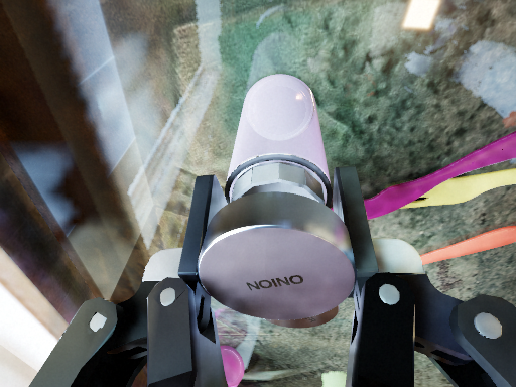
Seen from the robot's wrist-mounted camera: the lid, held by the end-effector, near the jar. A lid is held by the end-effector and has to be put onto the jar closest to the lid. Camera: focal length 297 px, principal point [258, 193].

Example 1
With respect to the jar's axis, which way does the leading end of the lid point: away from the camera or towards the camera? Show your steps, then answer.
If it were straight, the lid would be seen about 52° from end-on
It's seen about 50° from end-on
Its back end leans 52 - 50 = 2° towards the camera, so its leading end points away from the camera
Answer: away
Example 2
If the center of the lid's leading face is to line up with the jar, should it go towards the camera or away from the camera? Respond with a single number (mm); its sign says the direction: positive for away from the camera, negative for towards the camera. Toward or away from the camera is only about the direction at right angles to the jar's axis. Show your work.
Leading end at [276, 246], jar at [277, 217]
Gap along the axis ≈ 20.7 mm
Pushed straight on, it lands at [277, 199]
Its miss has a component of 17.9 px towards the camera
Scale that way ≈ 1.92 px/mm
Offset = 17.9 / 1.92 = 9.3 mm
Answer: +9.3
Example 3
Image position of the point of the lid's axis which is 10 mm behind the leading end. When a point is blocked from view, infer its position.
[275, 273]
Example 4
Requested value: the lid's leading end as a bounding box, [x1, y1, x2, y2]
[206, 191, 349, 286]
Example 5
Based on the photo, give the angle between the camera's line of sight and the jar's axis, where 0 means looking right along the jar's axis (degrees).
47 deg
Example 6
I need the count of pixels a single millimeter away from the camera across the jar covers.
1.8
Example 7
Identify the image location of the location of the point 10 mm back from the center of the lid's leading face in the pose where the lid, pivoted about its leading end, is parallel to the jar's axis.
[275, 274]
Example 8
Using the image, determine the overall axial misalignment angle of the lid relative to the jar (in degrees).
3 deg
